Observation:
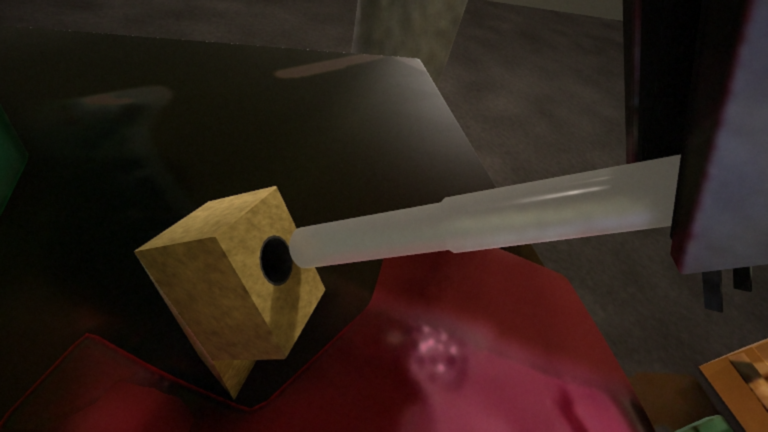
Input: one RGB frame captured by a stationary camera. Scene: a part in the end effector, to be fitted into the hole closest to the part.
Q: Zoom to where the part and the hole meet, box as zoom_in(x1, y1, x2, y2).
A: zoom_in(210, 140, 410, 340)
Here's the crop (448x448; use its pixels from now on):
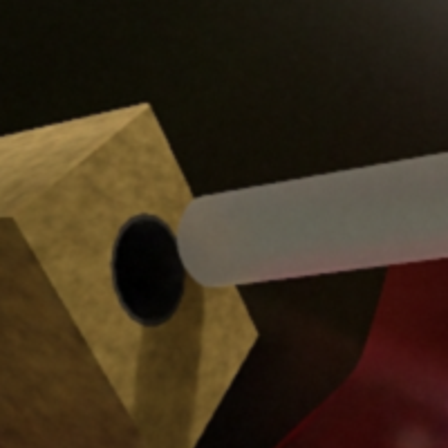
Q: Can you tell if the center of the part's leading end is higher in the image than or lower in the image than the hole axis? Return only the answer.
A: higher
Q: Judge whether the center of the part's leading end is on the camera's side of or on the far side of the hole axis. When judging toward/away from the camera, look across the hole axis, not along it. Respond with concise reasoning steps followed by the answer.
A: Leading end at (200, 242), hole at (150, 269)
Gap along the axis ≈ 2.3 mm
Pushed straight in, it lands at (182, 245)
Its miss has a component of 34.7 px away from the camera
Scale that way ≈ 5.89 px/mm
Offset = 34.7 / 5.89 = 5.9 mm
=> far side
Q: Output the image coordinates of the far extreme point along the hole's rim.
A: (181, 264)
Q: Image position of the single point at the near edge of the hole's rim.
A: (115, 275)
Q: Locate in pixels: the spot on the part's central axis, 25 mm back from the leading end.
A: (414, 209)
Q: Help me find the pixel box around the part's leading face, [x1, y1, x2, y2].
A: [171, 198, 226, 288]
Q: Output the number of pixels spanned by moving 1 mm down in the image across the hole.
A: 9.8
